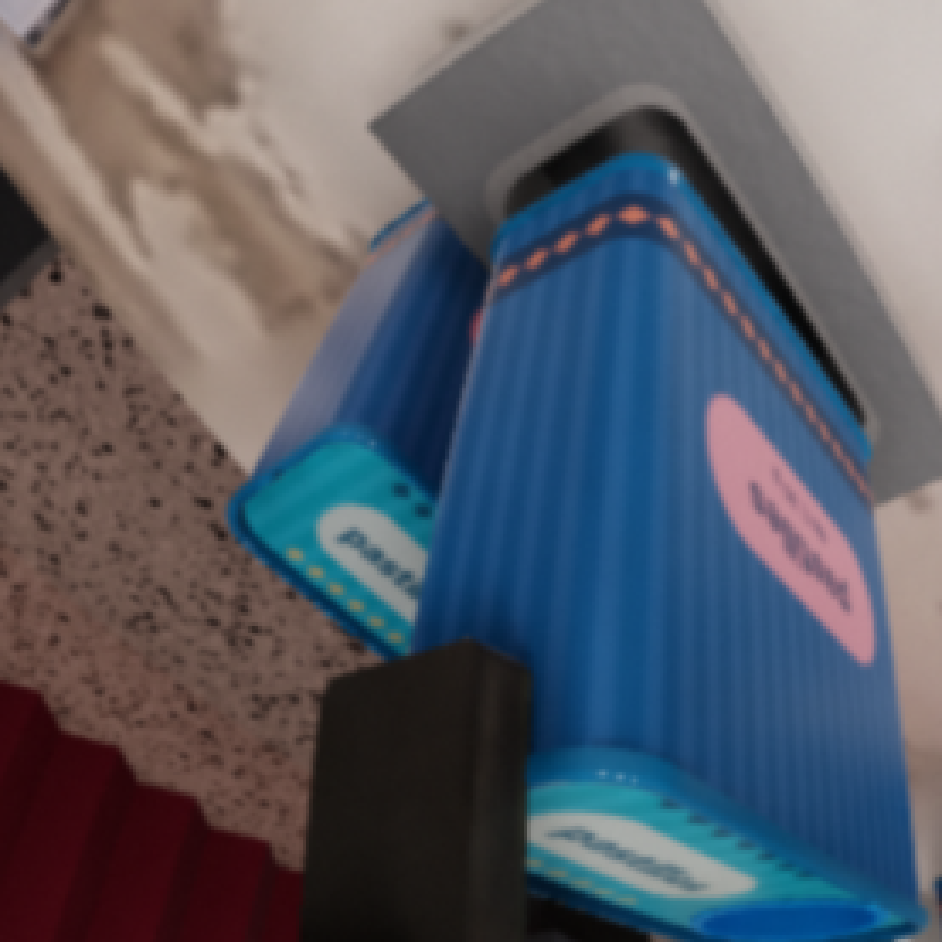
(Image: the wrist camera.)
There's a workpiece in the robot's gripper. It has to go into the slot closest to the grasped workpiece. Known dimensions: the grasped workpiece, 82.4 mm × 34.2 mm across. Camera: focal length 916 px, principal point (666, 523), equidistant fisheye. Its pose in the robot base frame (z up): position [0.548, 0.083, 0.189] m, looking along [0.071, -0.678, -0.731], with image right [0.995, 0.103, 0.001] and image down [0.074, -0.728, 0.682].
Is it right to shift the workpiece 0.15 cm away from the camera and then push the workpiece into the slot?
Not yet. Swing the workpiece's back end 10° towards the camera, pivoting on its leading end. Then make that move, and guide it straight in.

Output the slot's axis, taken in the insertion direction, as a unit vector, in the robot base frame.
[0.00, 0.00, -1.00]

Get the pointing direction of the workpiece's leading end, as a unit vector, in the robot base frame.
[0.00, 0.17, -0.98]

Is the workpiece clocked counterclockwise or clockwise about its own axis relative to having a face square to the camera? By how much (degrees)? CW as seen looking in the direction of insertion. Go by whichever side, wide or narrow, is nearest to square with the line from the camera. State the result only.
counterclockwise, 31°
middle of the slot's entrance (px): (699, 322)
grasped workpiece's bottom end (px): (700, 355)
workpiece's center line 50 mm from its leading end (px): (702, 597)
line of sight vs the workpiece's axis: 42°
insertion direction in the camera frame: [0.00, -0.68, 0.73]
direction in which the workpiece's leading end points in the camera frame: [0.02, -0.80, 0.60]
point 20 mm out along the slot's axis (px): (703, 381)
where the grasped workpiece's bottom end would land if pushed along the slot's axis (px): (698, 315)
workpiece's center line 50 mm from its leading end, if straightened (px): (712, 558)
